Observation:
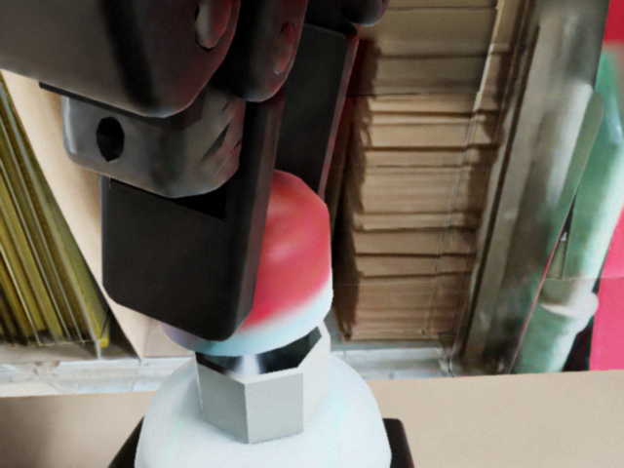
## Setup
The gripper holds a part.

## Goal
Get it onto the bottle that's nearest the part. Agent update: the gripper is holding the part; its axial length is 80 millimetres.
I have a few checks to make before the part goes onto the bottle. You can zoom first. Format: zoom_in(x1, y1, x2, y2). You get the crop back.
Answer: zoom_in(120, 150, 430, 460)
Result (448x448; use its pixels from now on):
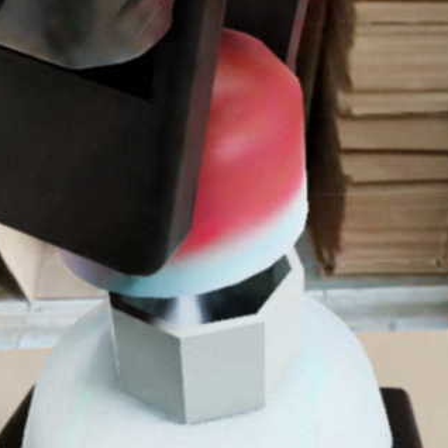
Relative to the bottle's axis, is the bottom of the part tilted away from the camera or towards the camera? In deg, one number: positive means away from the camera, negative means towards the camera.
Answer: -6.2
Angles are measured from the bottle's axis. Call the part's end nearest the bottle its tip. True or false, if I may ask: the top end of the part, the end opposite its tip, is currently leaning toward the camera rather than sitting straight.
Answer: False
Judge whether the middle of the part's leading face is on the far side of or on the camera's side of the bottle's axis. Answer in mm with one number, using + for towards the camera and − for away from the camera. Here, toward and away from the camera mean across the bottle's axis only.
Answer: -1.0
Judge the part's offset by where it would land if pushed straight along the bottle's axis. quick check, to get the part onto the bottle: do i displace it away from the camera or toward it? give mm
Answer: toward the camera, 1.0 mm
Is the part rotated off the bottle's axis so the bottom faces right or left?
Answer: right
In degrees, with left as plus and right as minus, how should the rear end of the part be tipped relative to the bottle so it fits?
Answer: -2.1°
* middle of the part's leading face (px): (183, 216)
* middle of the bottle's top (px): (200, 260)
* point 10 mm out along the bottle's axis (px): (197, 197)
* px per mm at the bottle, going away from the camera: 5.5
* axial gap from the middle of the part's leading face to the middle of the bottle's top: 6.4 mm
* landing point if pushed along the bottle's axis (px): (185, 255)
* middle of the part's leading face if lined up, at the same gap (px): (198, 220)
